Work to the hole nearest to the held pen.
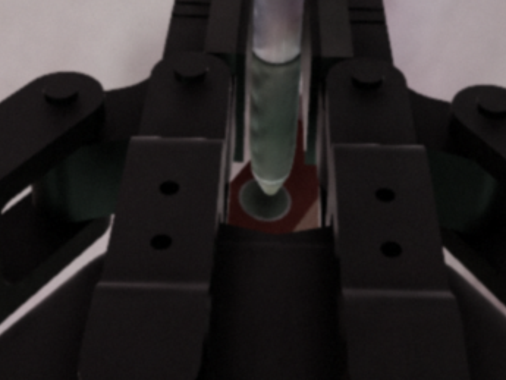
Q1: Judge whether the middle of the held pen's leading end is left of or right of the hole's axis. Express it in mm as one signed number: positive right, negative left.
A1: 0.6
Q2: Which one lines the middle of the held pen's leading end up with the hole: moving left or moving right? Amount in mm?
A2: Left, 0.6 mm
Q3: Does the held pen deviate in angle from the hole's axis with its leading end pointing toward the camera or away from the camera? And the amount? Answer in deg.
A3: Away, 9°
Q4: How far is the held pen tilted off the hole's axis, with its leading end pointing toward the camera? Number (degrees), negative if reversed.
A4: -9
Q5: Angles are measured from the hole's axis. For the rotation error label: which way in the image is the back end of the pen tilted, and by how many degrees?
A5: Left, 8°
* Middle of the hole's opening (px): (264, 198)
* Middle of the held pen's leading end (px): (270, 189)
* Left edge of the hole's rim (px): (242, 192)
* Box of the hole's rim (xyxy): [242, 180, 287, 218]
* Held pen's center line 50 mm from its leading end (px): (275, 54)
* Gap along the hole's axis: 4.3 mm
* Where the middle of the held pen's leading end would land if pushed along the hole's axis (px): (266, 201)
